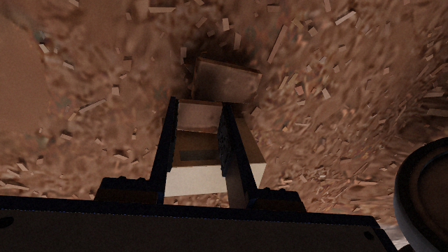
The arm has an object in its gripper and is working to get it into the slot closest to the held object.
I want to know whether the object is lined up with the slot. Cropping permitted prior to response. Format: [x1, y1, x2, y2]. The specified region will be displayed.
[130, 60, 260, 190]
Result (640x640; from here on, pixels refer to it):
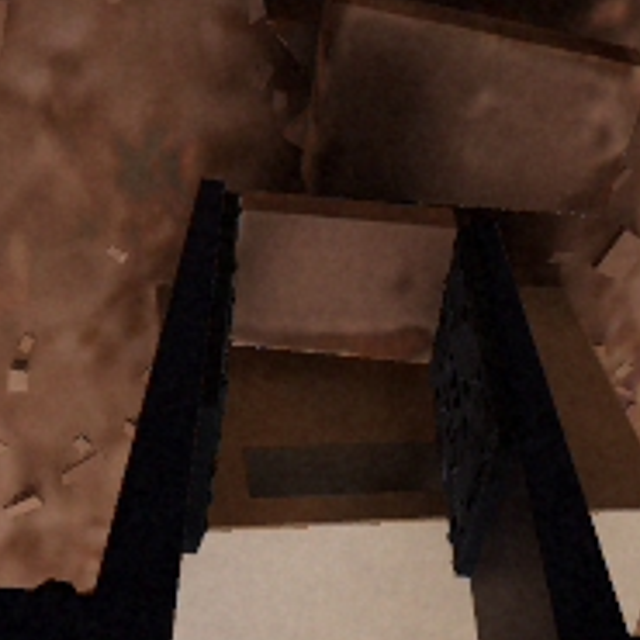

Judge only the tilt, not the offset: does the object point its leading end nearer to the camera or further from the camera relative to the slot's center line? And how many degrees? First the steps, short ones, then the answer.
Leading end at (327, 345)
20 mm back along its center line: (338, 229)
If it were straight, that would be at (338, 238)
The difference has a component of 10.2 px further from the camera
At about 3.42 px/mm, that's 10.2 / 3.42 = 3.0 mm
Its tail end leans asin(3.0 / 20) = 9° that way, so its leading end points nearer to the camera
Final answer: nearer, 9 deg

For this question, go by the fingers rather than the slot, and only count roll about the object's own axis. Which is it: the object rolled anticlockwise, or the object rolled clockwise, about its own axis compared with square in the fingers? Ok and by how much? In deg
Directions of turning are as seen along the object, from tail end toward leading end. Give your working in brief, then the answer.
Across its leading end, its midline runs from (223, 337) to (428, 352)
Square in the fingers, that would run from (223, 339) to (428, 351)
So it's rolled about 2° clockwise
Final answer: clockwise, 2 deg

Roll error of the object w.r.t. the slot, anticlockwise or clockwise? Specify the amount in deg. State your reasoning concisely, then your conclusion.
Across its leading end, its midline runs from (223, 337) to (428, 352)
Matched to the slot, that would run from (223, 344) to (426, 345)
So it's rolled about 8° clockwise
Final answer: clockwise, 8 deg

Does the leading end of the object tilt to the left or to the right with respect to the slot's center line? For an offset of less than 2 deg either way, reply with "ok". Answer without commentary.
ok

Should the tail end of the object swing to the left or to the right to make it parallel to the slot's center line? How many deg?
right, 1 deg

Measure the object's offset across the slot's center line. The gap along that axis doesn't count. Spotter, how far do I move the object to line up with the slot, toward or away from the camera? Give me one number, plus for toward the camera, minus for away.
+8.0 mm

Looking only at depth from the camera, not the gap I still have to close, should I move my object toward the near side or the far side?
Toward the near side.

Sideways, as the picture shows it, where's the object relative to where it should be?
Too far left

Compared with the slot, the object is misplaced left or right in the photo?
Left

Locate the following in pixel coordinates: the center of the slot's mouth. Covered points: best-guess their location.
(362, 467)

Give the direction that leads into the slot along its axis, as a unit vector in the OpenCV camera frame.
[-0.15, 0.81, 0.57]

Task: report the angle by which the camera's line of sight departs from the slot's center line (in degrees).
48 deg

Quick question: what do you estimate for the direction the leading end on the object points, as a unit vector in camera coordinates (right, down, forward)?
[-0.13, 0.89, 0.44]

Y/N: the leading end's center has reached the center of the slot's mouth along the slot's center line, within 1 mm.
no

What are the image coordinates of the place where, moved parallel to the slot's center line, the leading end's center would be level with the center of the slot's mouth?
(318, 430)
